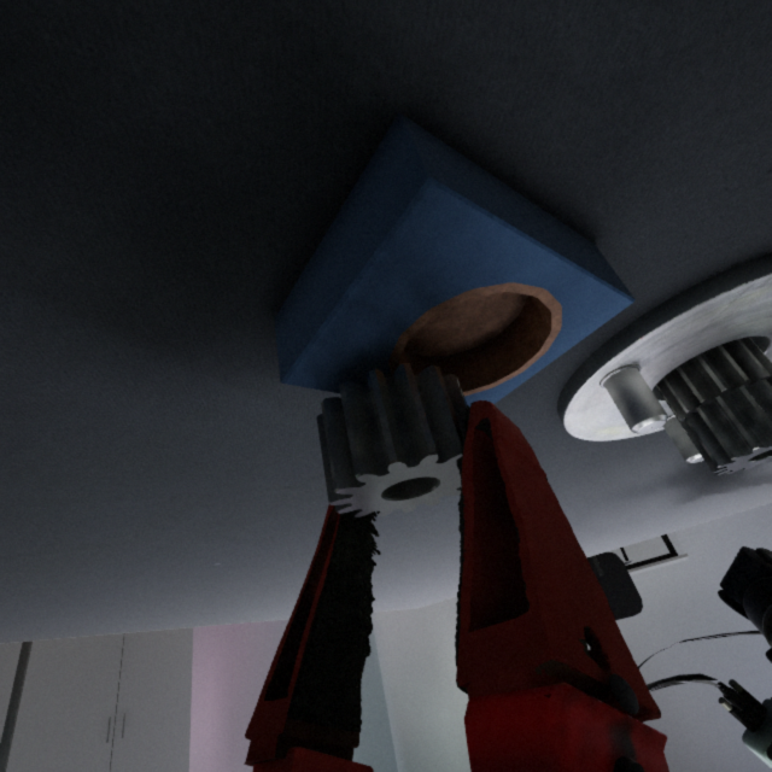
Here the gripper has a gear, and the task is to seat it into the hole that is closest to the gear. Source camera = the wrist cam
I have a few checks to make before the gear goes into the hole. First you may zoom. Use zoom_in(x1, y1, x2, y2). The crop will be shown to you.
zoom_in(130, 140, 600, 610)
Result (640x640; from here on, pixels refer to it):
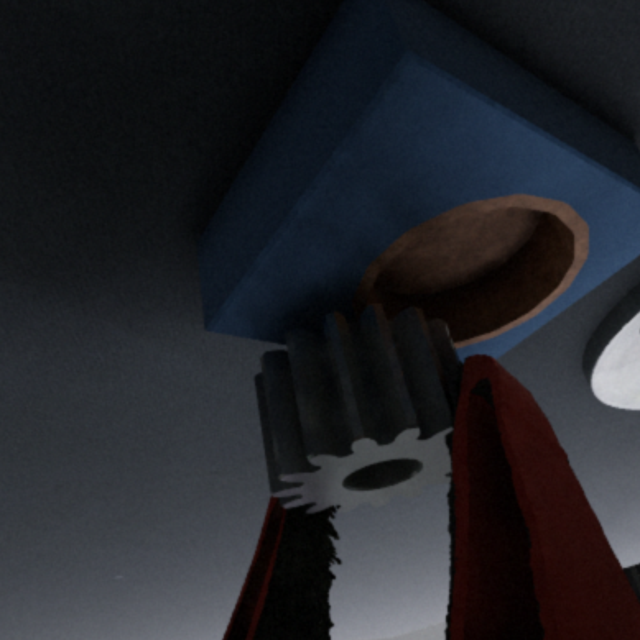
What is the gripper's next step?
Shift the gear 28 mm to the right and 7 mm nearer to the camera. Then push it straight in.
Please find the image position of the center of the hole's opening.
(470, 286)
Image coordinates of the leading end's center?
(354, 362)
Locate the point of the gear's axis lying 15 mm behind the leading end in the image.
(370, 426)
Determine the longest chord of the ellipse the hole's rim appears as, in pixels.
221 px
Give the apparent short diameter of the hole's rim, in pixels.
118 px
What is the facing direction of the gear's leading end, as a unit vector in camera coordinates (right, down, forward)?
[-0.21, -0.82, 0.53]
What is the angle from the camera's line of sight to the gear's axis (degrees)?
61.2°
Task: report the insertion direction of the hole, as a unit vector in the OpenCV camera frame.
[-0.21, -0.82, 0.53]
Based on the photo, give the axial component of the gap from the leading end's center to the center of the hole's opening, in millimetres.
5 mm
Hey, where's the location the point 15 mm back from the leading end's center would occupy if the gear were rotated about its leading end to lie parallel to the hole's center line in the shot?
(370, 426)
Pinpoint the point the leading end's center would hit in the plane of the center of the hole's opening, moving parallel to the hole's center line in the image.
(349, 344)
